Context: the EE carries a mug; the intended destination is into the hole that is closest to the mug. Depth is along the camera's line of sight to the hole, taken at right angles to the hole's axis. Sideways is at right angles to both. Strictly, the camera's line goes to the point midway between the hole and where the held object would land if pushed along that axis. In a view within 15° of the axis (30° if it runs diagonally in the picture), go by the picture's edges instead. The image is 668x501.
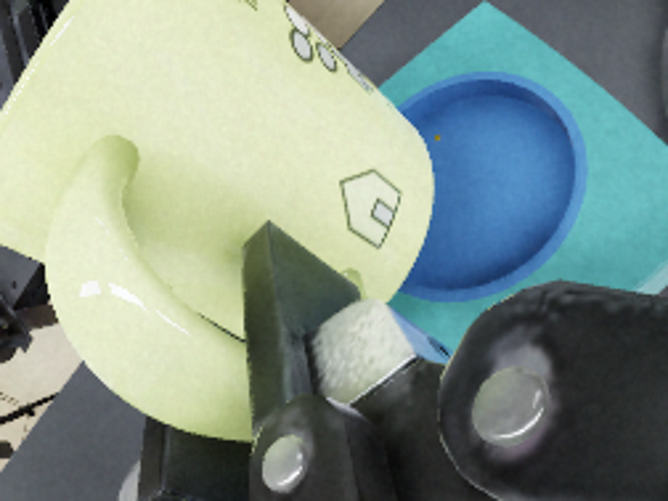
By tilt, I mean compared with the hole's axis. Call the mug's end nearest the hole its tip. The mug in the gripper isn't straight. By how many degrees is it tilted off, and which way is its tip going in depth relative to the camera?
6.9°, tip toward the camera
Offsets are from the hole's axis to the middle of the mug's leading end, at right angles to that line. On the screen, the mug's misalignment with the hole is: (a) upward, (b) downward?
(b) downward
